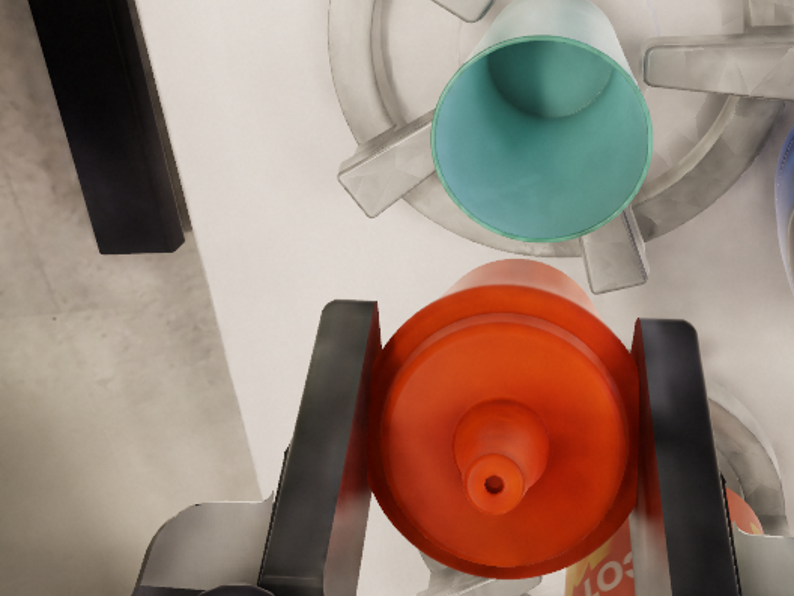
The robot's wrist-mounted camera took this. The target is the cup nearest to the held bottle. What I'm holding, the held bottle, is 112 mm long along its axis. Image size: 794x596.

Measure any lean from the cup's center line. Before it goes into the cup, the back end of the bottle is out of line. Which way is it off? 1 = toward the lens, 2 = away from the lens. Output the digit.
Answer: 1

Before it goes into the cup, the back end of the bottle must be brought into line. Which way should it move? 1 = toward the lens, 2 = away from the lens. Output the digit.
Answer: 2

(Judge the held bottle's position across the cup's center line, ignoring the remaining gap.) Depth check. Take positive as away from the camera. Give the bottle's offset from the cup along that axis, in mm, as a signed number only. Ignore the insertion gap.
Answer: +29.8
